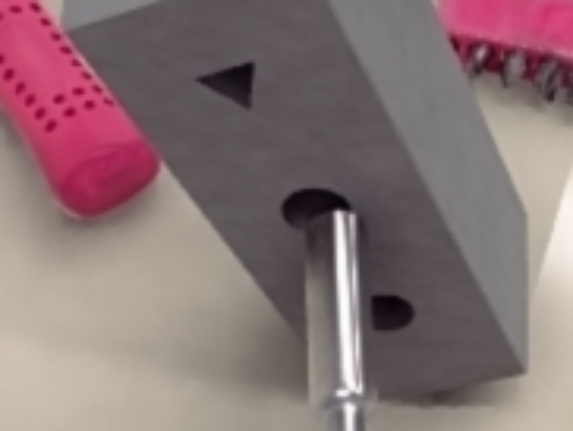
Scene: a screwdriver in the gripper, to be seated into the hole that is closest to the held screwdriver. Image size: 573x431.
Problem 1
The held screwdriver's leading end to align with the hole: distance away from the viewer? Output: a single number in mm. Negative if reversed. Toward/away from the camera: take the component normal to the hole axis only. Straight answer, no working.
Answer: -1.5
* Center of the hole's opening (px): [316, 211]
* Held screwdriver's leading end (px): [336, 230]
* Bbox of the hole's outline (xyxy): [281, 188, 351, 234]
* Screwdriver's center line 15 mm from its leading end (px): [339, 310]
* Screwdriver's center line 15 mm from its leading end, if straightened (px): [332, 310]
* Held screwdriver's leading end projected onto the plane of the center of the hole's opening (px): [336, 218]
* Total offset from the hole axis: 3.6 mm
